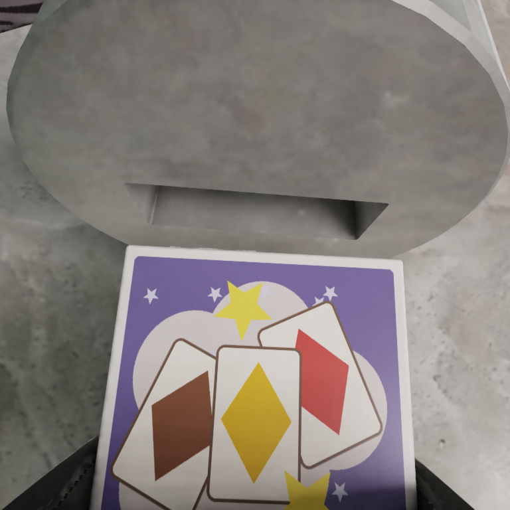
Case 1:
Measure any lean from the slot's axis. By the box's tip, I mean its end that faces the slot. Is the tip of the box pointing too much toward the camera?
Yes

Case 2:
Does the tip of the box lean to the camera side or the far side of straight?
It leans to the camera side, by 9°.

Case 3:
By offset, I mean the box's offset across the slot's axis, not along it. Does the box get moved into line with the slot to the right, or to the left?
left

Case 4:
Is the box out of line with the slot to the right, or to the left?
right
